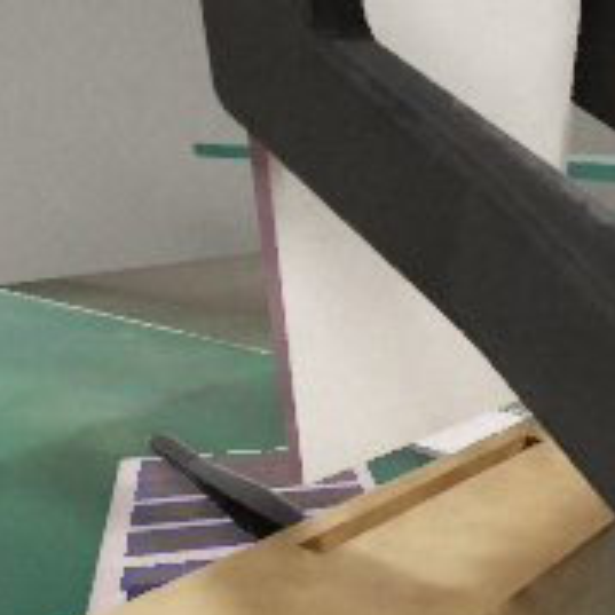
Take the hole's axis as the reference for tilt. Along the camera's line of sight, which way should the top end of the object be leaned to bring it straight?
Away from the camera
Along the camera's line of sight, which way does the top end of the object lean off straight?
Toward the camera
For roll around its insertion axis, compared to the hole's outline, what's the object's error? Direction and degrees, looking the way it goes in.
Clockwise 5.7°
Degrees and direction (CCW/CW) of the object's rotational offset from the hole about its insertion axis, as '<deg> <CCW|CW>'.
5.7 CW
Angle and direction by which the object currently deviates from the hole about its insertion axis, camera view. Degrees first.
5.7° clockwise
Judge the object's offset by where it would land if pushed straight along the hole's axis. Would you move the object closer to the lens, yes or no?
Yes
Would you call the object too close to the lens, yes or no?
No
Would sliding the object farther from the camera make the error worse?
Yes
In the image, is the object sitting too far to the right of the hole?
No
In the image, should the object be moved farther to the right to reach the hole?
Yes
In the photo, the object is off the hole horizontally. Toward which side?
The left side
